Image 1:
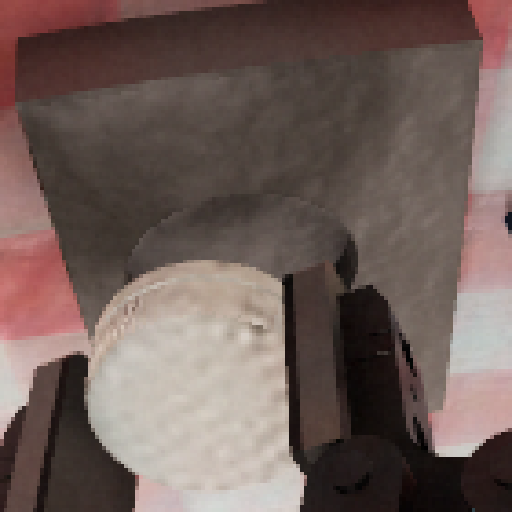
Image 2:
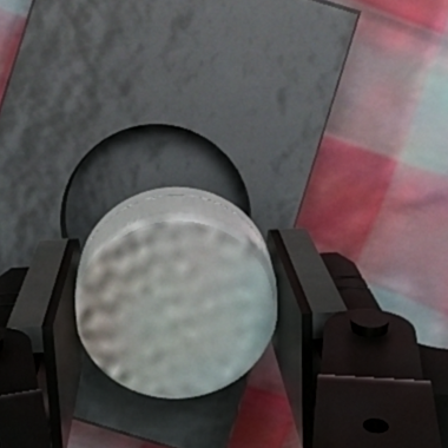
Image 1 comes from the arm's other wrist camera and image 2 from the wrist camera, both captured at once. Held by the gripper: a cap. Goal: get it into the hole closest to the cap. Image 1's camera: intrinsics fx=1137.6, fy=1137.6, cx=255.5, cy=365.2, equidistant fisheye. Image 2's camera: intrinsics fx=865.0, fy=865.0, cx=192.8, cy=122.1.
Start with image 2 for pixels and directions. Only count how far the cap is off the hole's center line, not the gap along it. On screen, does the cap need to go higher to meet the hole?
Yes

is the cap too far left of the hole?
no

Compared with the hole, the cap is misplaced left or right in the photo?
Right

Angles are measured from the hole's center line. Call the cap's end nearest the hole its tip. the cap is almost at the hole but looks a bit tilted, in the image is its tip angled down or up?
its tip is angled up.

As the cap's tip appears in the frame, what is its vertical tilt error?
Tip tilted up

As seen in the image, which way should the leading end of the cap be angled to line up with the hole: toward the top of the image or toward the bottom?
bottom

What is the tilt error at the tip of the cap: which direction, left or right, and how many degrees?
Left, 2°
